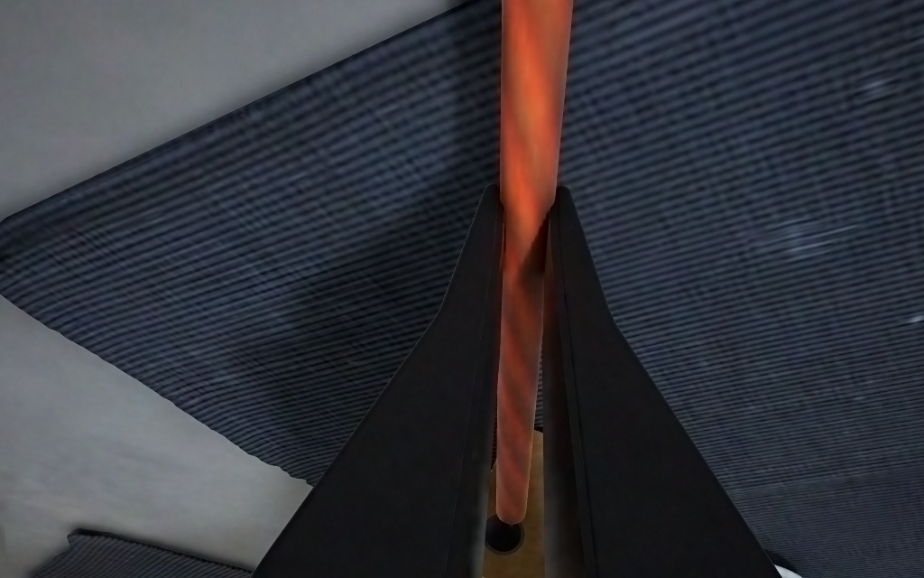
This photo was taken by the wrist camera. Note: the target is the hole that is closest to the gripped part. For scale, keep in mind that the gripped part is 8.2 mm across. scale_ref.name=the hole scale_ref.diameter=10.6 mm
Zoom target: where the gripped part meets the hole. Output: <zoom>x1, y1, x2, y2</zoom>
<zoom>450, 450, 570, 570</zoom>
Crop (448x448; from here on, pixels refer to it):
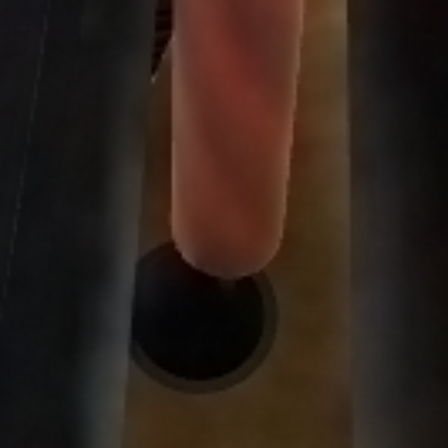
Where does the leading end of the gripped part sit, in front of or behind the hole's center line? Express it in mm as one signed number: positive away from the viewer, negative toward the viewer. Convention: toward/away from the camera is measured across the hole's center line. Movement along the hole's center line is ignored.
-0.9
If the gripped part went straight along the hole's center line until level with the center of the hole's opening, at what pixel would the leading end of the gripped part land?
[225, 325]
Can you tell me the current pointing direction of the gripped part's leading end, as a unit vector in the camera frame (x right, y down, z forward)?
[0.03, 0.59, 0.80]
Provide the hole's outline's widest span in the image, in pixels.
134 px
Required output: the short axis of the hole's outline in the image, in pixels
130 px
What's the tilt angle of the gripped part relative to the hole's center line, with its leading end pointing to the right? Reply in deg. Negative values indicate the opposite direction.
-1
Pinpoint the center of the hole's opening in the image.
[197, 313]
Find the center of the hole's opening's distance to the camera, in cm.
24.9 cm
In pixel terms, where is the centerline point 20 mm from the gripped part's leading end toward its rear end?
[232, 116]
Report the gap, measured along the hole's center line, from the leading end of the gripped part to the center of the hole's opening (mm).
21.2 mm
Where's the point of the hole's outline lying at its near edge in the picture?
[197, 380]
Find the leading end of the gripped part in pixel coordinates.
[227, 225]
